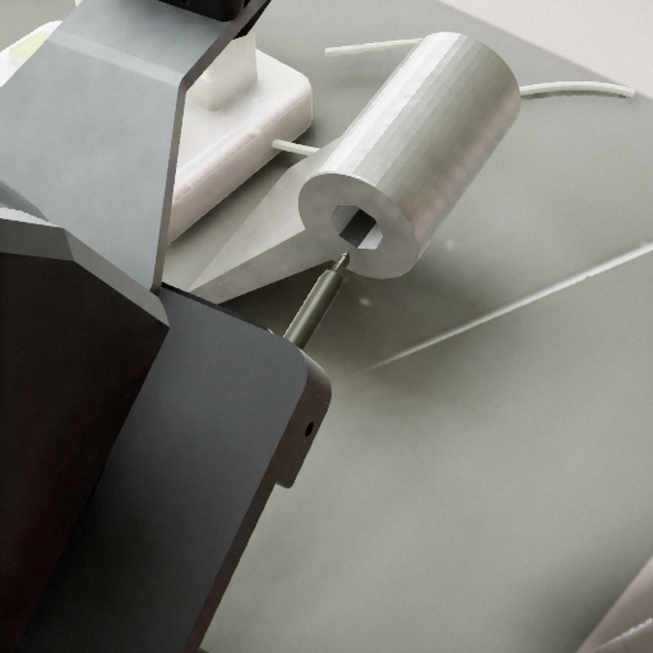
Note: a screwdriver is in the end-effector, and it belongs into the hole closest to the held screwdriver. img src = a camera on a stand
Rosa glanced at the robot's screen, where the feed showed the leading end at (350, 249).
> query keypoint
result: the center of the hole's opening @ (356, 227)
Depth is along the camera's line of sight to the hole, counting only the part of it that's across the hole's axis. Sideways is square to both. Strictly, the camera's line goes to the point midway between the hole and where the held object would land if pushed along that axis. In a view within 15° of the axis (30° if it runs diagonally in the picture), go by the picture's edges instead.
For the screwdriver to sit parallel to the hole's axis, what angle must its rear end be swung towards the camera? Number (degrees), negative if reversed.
12
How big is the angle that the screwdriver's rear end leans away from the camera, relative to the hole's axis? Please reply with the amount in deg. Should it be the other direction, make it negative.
12
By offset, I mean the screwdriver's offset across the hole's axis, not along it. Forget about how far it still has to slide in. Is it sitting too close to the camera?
No
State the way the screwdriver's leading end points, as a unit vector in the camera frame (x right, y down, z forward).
[0.48, -0.80, 0.37]
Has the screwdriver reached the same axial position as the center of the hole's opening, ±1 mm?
yes
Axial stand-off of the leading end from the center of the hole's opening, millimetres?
0.3 mm
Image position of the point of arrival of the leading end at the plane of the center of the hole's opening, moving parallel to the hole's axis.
(350, 248)
